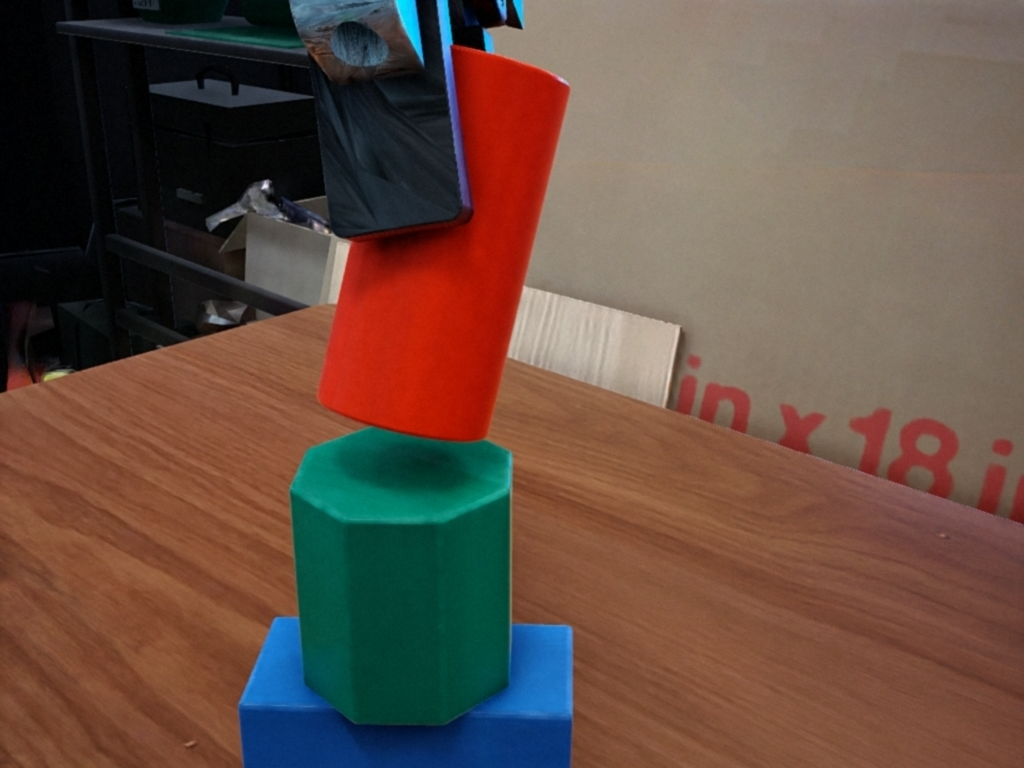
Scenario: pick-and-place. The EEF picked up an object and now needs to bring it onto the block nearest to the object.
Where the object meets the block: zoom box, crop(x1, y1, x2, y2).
crop(40, 0, 660, 620)
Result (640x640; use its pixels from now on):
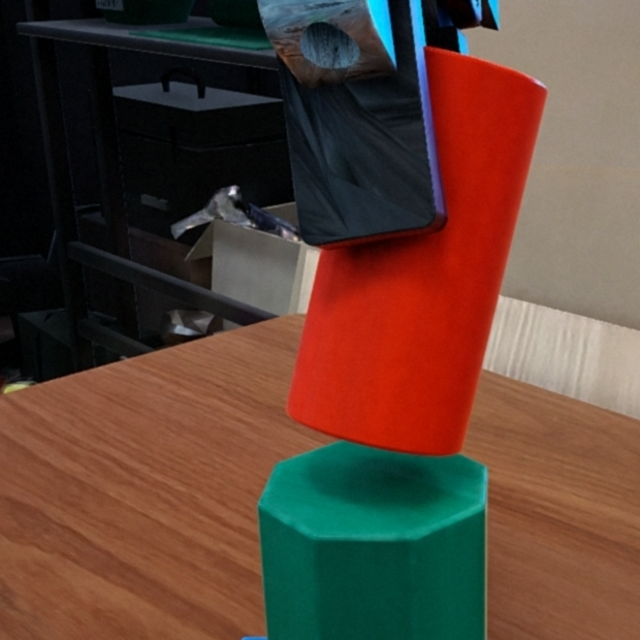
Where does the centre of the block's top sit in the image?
x=375, y=482
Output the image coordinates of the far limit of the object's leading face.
x=368, y=416
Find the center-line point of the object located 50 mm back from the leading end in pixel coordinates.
x=442, y=132
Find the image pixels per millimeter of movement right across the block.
6.0
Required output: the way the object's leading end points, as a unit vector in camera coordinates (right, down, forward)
[-0.23, 0.96, 0.12]
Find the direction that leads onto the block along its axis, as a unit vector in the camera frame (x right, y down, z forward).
[0.00, 0.93, 0.37]
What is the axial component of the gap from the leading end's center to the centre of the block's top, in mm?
9 mm
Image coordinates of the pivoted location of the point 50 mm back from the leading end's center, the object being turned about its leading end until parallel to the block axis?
x=362, y=126
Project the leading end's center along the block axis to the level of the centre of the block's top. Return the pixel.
x=375, y=481
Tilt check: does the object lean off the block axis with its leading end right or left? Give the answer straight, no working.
left
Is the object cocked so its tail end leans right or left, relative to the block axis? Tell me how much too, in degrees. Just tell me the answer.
right, 14.8°
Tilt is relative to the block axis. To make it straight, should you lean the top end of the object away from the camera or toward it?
toward
